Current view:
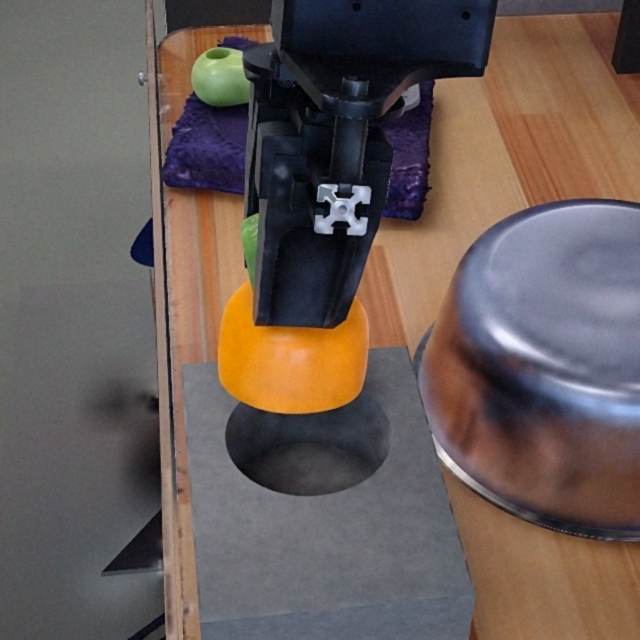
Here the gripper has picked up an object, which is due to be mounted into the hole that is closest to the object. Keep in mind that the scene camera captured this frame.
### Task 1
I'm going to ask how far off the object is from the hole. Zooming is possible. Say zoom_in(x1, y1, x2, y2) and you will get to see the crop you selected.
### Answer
zoom_in(120, 170, 480, 530)
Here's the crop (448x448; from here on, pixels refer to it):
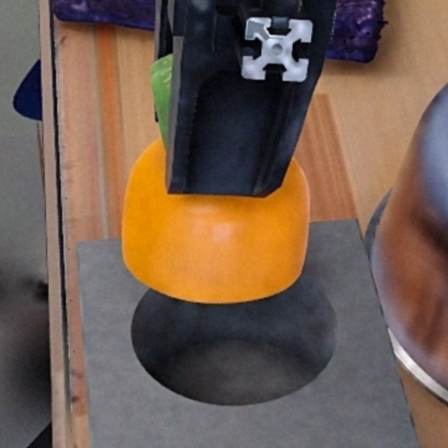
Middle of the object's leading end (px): (212, 261)
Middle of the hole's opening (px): (234, 328)
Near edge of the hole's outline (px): (235, 407)
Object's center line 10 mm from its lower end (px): (216, 218)
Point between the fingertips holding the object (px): (214, 155)
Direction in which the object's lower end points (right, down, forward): [-0.09, 0.90, 0.43]
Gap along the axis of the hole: 14.3 mm
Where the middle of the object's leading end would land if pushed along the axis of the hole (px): (212, 309)
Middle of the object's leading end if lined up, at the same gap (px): (235, 279)
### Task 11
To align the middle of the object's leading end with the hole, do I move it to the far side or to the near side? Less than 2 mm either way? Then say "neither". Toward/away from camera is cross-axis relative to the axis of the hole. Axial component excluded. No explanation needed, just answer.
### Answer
Near side
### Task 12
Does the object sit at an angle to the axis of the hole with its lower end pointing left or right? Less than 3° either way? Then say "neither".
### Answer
Left
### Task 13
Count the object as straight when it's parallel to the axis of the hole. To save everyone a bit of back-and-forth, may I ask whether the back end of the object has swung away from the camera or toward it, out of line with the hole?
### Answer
Away
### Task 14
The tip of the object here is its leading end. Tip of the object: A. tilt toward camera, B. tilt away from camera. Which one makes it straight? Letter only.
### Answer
B
